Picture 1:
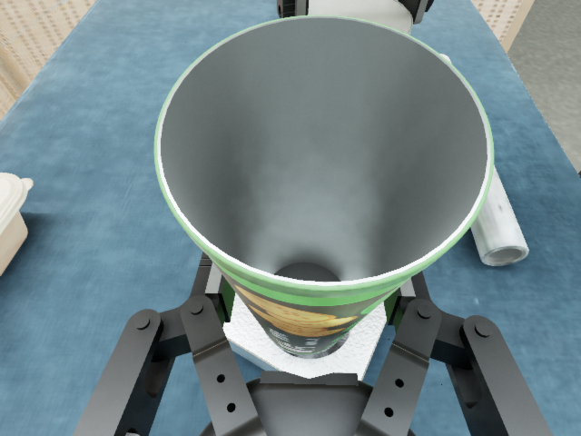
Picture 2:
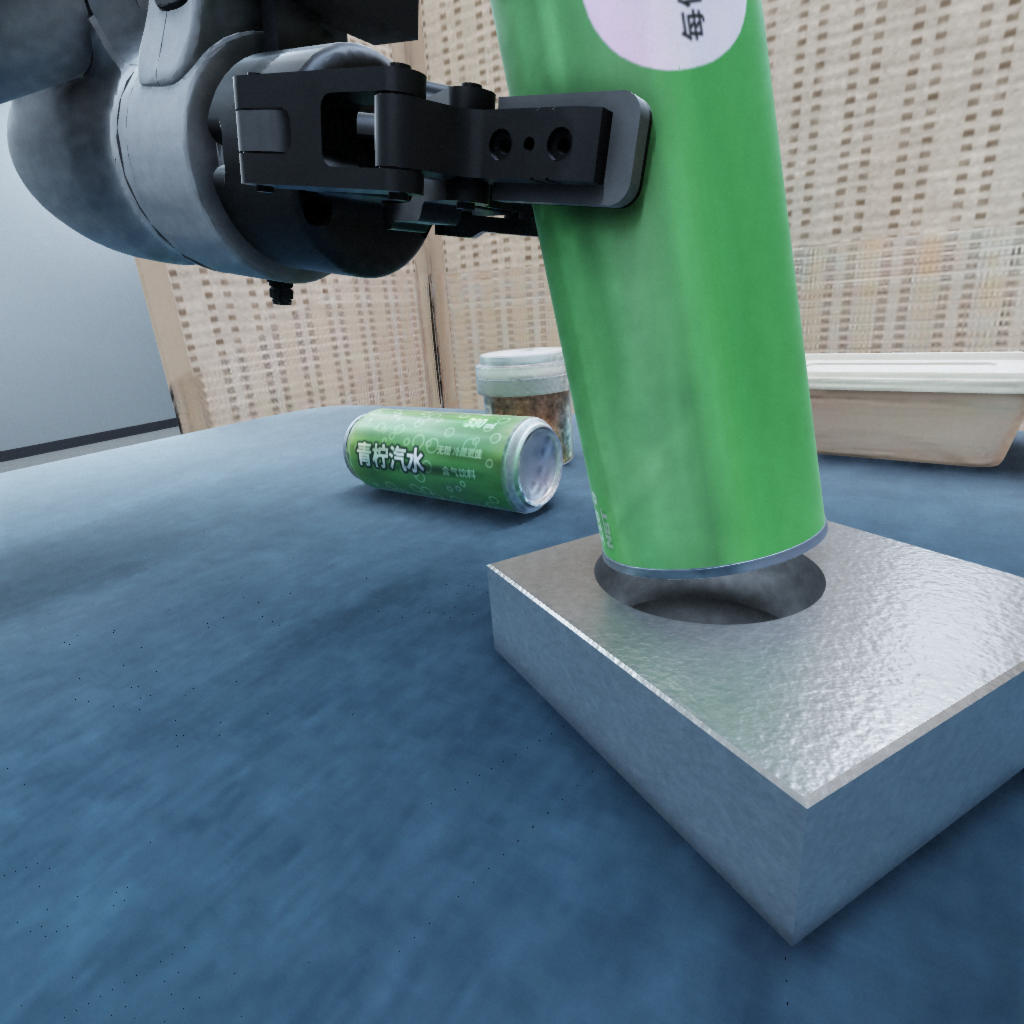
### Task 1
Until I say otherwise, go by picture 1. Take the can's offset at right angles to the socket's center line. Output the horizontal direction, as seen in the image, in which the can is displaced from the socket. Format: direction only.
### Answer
left
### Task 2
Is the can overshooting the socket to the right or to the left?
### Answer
left
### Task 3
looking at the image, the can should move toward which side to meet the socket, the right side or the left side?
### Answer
the right side
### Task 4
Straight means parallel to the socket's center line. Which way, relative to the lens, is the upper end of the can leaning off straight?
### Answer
Toward the lens
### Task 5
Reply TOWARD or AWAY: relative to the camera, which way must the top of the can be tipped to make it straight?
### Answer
AWAY
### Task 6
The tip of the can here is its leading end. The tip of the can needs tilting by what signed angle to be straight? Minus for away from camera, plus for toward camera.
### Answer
+11°
